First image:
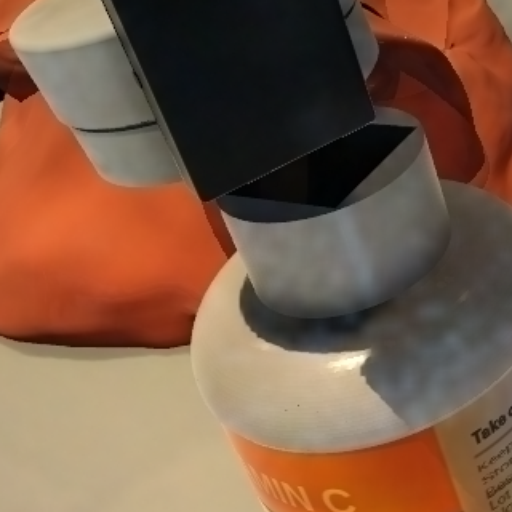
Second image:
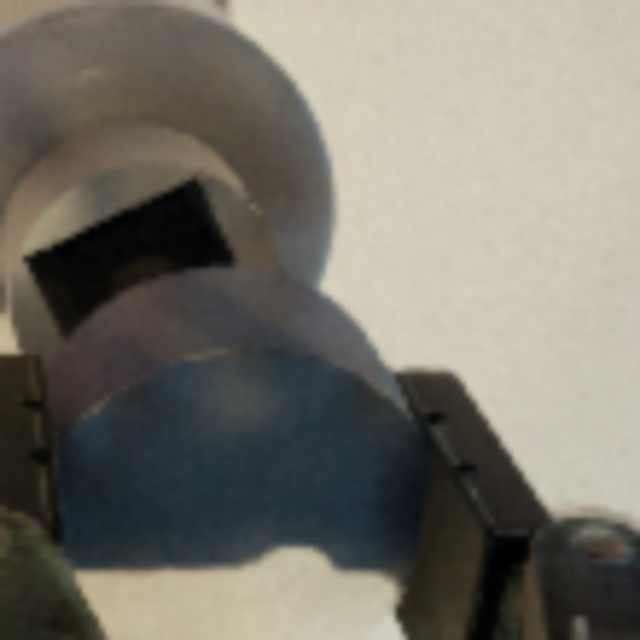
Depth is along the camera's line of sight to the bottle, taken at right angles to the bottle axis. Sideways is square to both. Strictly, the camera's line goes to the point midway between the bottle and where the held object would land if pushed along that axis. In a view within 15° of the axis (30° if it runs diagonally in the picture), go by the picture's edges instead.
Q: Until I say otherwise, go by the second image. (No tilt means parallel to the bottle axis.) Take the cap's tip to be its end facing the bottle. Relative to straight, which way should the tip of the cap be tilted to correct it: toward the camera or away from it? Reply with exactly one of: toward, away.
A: away

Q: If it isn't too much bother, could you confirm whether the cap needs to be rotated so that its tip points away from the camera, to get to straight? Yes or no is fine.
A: Yes

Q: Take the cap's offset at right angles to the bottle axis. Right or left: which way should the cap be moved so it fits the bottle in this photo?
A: left

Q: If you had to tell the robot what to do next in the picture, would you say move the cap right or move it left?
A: I'd say move it left.

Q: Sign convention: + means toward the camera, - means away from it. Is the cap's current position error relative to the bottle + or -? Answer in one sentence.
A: The error is -.

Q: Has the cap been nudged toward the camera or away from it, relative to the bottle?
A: Away from it

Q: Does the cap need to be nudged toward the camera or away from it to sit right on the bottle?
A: Toward it

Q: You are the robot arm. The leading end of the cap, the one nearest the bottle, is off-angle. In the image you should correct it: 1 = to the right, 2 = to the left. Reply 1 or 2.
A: 2
